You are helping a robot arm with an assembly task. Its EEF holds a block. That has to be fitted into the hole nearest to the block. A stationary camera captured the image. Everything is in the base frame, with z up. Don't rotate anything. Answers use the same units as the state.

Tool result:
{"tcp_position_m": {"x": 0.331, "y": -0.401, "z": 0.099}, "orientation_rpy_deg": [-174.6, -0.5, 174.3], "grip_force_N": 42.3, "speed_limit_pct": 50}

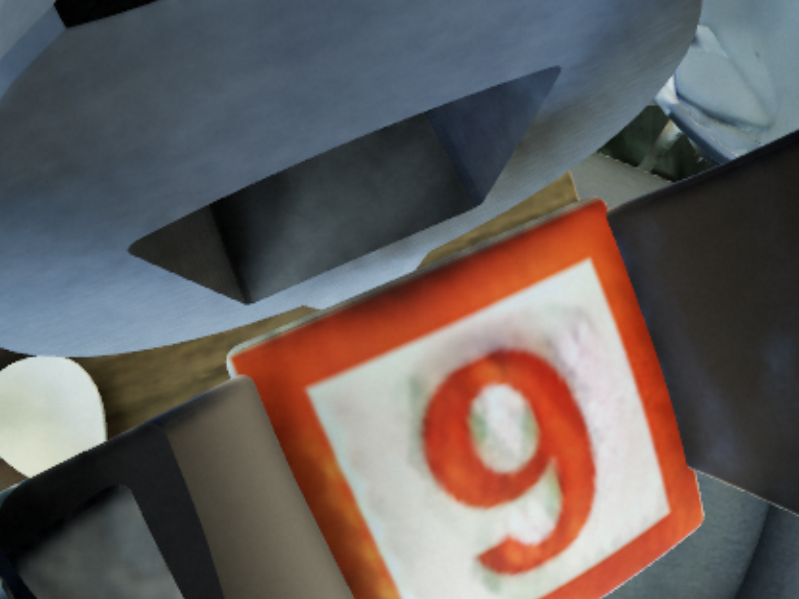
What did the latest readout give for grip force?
42.3 N
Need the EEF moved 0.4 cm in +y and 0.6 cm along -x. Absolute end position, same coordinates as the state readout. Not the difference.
{"x": 0.325, "y": -0.397, "z": 0.099}
